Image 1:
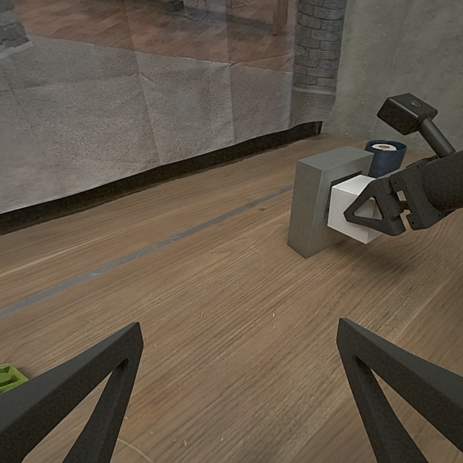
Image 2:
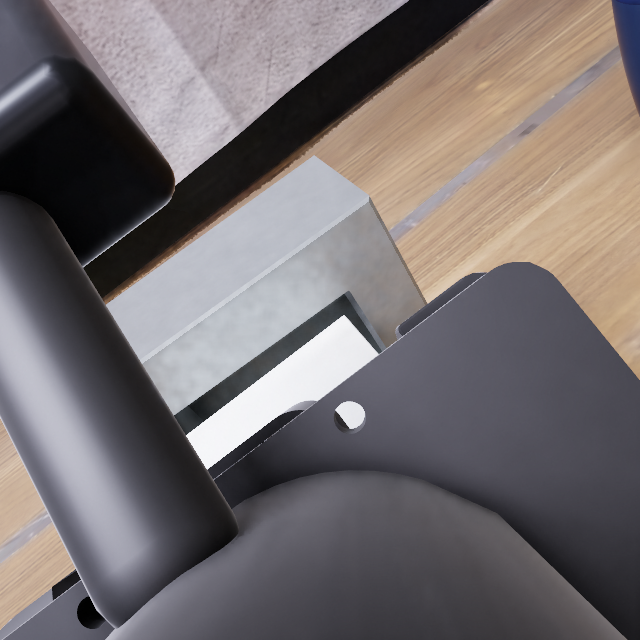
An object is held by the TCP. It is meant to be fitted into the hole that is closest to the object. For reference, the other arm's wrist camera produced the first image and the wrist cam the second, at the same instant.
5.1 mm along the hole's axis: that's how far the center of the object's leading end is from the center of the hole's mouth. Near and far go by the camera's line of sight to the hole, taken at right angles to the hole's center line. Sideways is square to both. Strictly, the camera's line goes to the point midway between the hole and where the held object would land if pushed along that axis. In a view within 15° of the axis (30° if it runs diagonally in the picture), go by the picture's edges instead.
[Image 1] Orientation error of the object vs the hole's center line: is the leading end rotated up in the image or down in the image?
down

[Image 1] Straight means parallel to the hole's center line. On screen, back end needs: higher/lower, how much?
Lower, 5.0°

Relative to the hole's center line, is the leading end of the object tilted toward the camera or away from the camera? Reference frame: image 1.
away

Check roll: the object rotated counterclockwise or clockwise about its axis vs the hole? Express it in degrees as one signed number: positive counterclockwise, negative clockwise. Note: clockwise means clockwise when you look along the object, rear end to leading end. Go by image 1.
1.4
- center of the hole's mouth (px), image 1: (342, 197)
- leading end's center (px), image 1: (343, 200)
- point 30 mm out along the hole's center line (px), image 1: (359, 205)
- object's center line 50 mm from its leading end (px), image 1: (374, 211)
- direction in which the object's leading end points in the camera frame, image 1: [-0.53, -0.40, 0.75]
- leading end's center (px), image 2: (317, 438)
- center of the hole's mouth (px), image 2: (312, 420)
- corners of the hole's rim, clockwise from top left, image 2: (164, 422), (349, 290), (432, 419), (283, 526)
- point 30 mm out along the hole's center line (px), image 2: (345, 483)
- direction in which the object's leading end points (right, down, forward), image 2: [-0.31, -0.40, 0.86]
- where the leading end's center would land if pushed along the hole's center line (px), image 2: (312, 429)
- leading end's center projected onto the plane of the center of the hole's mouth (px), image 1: (340, 199)
